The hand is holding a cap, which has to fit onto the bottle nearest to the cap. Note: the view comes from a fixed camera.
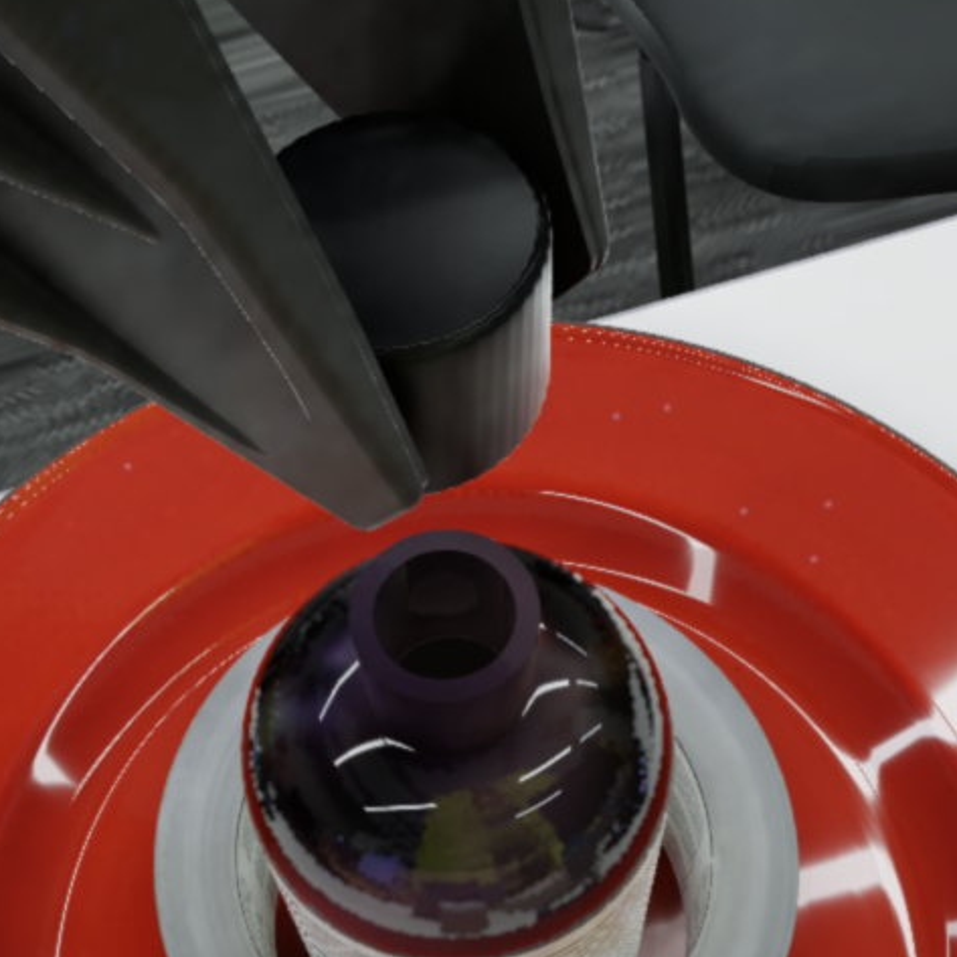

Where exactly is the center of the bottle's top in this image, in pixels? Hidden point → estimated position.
[443, 613]

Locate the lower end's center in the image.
[402, 373]

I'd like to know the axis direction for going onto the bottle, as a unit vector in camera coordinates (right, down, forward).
[0.07, 0.48, 0.88]

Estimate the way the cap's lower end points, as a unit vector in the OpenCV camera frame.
[0.06, 0.48, 0.87]

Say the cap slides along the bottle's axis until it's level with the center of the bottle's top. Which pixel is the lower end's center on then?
[425, 599]

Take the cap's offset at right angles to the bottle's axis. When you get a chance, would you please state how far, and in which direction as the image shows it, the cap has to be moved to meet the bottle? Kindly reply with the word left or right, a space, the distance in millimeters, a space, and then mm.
right 1.9 mm

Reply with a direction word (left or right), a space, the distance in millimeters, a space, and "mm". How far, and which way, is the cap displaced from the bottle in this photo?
left 1.9 mm

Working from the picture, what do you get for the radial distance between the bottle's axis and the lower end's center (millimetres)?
2.8 mm
